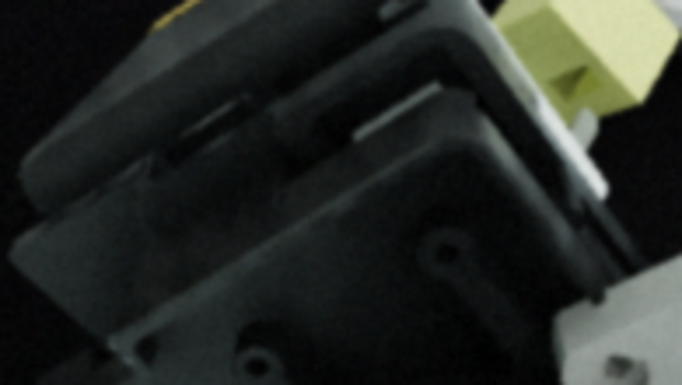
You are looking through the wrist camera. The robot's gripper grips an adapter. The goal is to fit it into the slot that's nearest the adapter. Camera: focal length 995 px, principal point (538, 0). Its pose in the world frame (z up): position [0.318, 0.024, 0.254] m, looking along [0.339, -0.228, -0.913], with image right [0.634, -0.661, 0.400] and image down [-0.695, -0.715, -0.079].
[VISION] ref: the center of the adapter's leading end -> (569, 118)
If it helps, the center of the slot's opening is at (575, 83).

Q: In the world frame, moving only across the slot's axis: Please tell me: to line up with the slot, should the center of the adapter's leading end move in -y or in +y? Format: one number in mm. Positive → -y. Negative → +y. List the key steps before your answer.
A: Move right ≈ -3.2 mm, along [0.13, -0.92, 0.37]
Move away from the camera ≈ 0.1 mm, along [-0.31, -0.39, -0.87]
y: -3.2 × -0.92 + 0.1 × -0.39 = 2.9 mm
Answer: -2.9
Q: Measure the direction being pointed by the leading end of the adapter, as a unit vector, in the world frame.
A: [0.91, 0.01, -0.40]
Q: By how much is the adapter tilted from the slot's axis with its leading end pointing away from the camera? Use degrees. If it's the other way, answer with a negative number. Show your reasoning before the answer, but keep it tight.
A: If it were straight, the adapter would be seen about 56° from end-on
It's seen about 52° from end-on
Its back end leans 56 - 52 = 4° towards the camera, so its leading end points away from the camera
Answer: 4
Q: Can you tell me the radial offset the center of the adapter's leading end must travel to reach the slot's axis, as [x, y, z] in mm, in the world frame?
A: [-0.4, 2.9, -1.2]
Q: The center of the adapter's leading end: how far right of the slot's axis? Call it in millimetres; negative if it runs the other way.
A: 3.2
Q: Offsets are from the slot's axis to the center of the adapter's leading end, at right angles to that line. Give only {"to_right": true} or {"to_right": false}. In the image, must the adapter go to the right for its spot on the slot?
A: {"to_right": false}
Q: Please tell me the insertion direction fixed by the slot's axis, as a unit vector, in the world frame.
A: [0.94, 0.00, -0.33]
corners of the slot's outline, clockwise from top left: (546, 81), (585, 65), (606, 86), (566, 101)
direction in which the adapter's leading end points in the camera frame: [0.41, -0.61, 0.68]
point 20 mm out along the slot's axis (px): (536, 143)
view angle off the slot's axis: 54 deg
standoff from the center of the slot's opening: 9.3 mm
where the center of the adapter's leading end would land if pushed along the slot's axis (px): (587, 91)
